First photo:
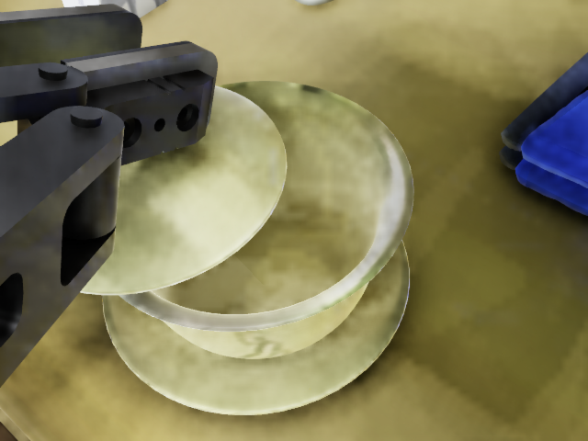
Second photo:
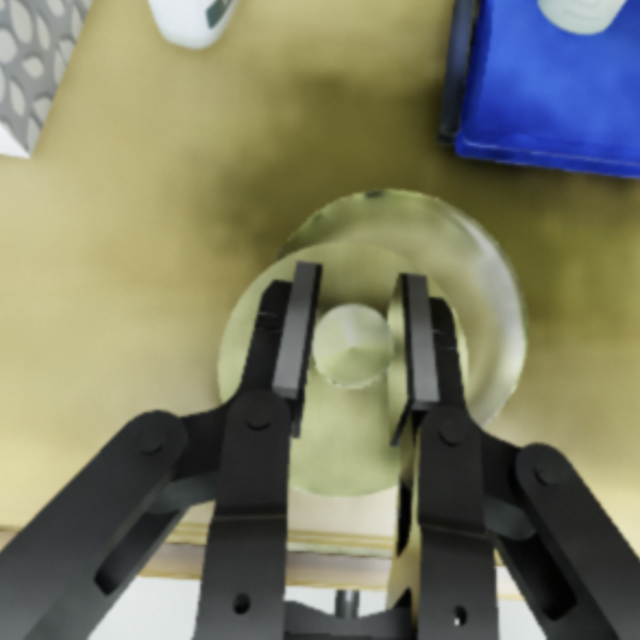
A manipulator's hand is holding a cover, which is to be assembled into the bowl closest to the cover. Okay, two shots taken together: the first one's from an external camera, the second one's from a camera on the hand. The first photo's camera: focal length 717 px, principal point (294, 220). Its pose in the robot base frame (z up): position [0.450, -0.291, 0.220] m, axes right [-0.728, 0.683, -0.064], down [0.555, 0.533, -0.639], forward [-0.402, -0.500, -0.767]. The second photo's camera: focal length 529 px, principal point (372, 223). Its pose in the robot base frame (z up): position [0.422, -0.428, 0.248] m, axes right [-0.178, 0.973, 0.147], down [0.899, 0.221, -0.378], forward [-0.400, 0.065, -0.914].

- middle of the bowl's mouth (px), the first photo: (243, 186)
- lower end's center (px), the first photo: (144, 176)
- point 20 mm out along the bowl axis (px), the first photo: (234, 132)
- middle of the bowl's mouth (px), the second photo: (397, 310)
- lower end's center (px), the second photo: (346, 359)
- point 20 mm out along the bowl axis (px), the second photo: (410, 295)
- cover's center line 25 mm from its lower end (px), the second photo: (352, 346)
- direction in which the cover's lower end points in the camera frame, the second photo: [-0.11, 0.37, 0.92]
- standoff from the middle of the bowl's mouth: 9.2 mm
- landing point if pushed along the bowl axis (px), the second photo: (343, 363)
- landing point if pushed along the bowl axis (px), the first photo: (152, 200)

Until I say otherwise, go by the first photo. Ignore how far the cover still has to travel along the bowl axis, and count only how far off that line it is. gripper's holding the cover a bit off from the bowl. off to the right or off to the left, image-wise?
to the left

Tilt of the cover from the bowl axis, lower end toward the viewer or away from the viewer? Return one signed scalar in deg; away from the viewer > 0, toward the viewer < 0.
-1

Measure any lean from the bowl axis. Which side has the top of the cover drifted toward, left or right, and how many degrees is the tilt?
Left, 2°

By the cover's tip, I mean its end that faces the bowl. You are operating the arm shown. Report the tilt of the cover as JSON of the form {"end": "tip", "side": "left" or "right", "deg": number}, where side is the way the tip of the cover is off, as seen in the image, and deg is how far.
{"end": "tip", "side": "right", "deg": 2}
